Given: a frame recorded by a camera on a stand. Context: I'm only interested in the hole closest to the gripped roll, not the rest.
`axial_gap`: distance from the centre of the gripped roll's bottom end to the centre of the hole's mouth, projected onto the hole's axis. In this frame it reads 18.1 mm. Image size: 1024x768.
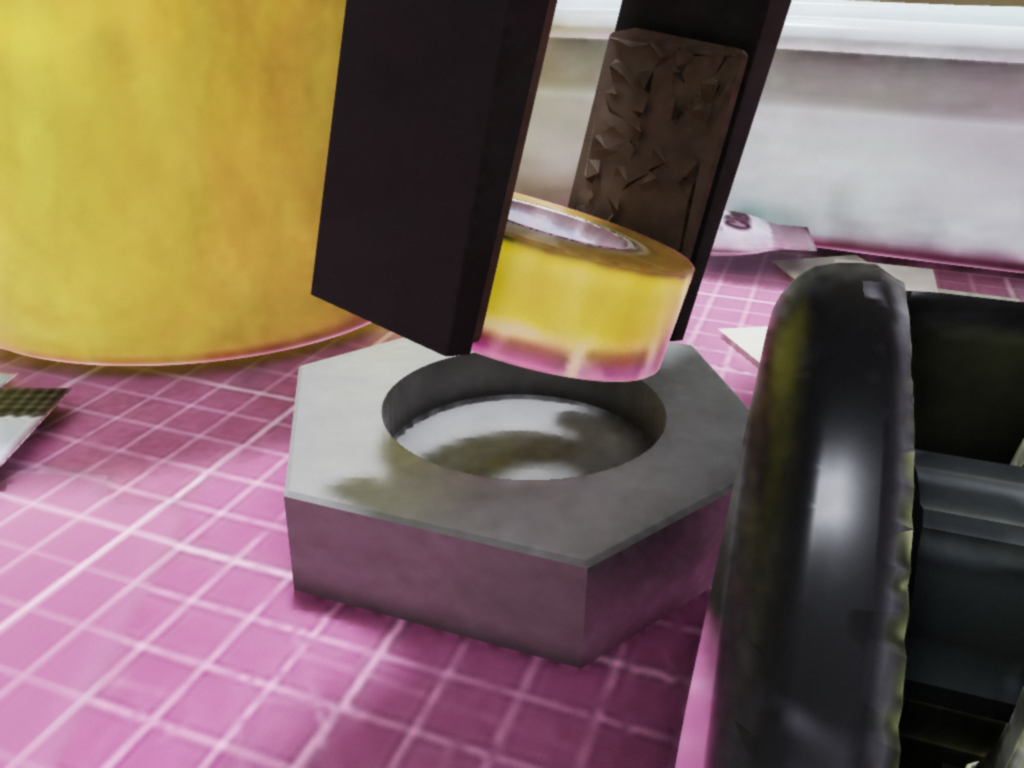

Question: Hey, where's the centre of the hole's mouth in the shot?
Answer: (523, 405)
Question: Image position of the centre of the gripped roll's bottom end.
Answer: (516, 321)
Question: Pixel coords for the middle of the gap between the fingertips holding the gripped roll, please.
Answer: (519, 314)
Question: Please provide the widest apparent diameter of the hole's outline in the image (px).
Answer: 284 px
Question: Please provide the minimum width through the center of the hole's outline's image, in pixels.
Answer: 130 px
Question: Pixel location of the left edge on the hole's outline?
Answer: (383, 402)
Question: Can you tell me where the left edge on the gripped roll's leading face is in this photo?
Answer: (372, 280)
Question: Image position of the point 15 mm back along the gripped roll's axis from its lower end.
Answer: (545, 225)
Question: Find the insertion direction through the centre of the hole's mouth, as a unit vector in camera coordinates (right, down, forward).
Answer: [-0.02, 0.90, 0.43]
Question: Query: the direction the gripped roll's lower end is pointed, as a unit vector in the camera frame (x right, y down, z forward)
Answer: [-0.28, 0.91, 0.31]
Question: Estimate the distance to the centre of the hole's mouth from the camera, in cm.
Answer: 14.8 cm
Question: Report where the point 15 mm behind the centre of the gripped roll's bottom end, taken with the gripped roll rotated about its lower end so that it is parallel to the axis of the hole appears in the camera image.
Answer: (518, 223)
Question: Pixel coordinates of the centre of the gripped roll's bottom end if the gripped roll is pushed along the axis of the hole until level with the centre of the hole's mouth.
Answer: (514, 426)
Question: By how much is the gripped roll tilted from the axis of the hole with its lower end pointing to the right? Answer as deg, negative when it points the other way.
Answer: -14.9
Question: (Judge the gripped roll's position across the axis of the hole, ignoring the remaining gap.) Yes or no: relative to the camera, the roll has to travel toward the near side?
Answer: No
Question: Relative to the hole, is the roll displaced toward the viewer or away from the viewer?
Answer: Toward the viewer
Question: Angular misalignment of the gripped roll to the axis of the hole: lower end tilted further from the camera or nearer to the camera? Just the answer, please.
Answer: Nearer
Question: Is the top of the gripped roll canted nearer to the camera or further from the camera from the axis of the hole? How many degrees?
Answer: Further, 6.7 degrees
